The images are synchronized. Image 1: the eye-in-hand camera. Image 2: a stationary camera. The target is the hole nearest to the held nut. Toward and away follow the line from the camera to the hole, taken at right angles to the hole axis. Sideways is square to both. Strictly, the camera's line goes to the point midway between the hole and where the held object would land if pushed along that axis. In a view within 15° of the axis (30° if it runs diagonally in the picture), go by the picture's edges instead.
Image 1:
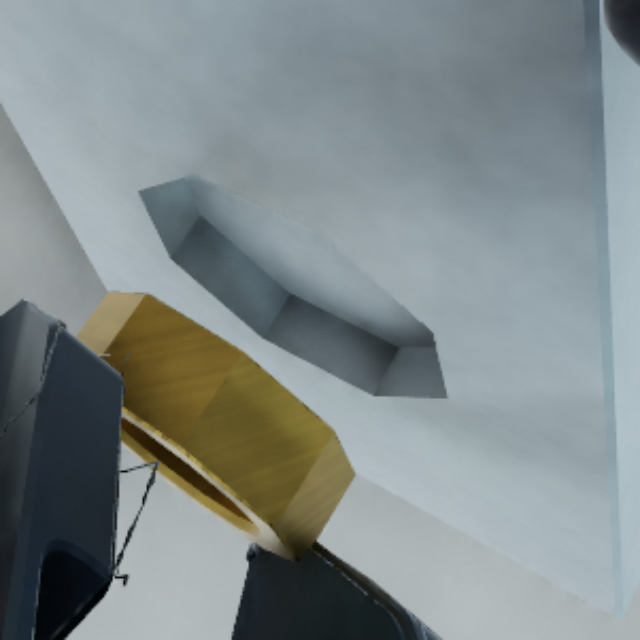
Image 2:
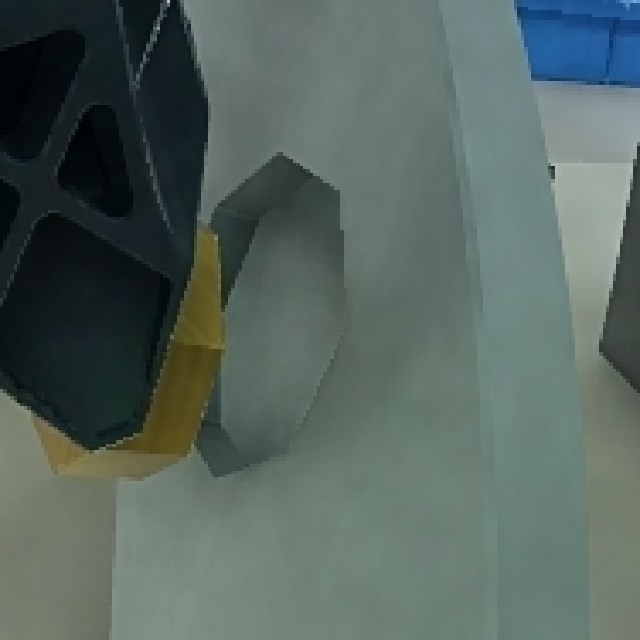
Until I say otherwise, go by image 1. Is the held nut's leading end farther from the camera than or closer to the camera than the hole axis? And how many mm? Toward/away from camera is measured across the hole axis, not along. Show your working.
Image 1: leading end at [230, 378], hole at [288, 291]
Image 2: leading end at [162, 339], hole at [249, 314]
Let g be the gap along the axis, d the offset away from image 1's camera, and s the offset to the right in image 1
s ≈ -0.3 mm
In image 1 it looks 9.9 mm out along the axis: 0.95 g + 0.32 d = 9.9
In image 2 it looks 4.6 mm across the axis (down is positive): 1.0 d - 0.06 s = 4.6
Solving: g = 8.9 mm, d = 4.6 mm
Answer: 4.6 mm farther
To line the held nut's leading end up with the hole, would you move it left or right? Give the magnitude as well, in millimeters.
0.3 mm right
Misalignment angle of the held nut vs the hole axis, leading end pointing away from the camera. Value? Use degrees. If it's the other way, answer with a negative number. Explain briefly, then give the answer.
If it were straight, the held nut would be seen about 75° from end-on
It's seen about 80° from end-on
Its rear end leans 80 - 75 = 5° farther from the camera, so its leading end points closer to the camera
Answer: -5
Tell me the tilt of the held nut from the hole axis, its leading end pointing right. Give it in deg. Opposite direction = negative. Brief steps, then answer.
Leading end at [230, 378]
10 mm back along its center line: [171, 467]
If it were straight, that would be at [174, 468]
The difference has a component of 3.3 px left
At about 10.87 px/mm, that's 3.3 / 10.87 = 0.3 mm
Its rear end leans asin(0.3 / 10) = 2° that way, so its leading end points right
Answer: 2
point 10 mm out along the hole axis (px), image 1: [234, 378]
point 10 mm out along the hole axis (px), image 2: [163, 293]
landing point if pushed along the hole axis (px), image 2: [239, 356]
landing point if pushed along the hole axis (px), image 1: [277, 302]
